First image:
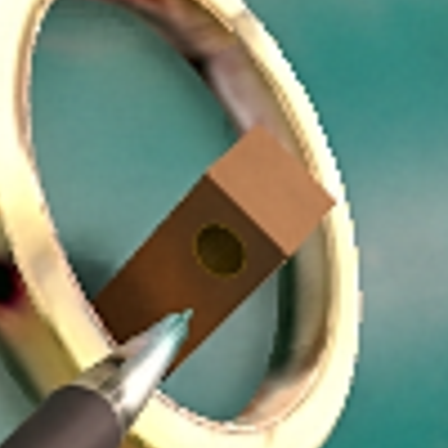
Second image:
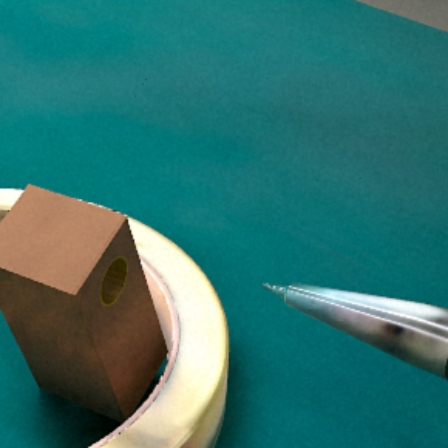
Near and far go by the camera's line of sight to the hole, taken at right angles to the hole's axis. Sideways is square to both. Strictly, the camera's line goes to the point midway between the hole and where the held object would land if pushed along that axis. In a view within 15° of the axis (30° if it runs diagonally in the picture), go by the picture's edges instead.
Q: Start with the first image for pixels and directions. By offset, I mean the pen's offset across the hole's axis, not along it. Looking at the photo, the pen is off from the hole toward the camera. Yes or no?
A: Yes
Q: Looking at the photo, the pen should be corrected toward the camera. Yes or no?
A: No
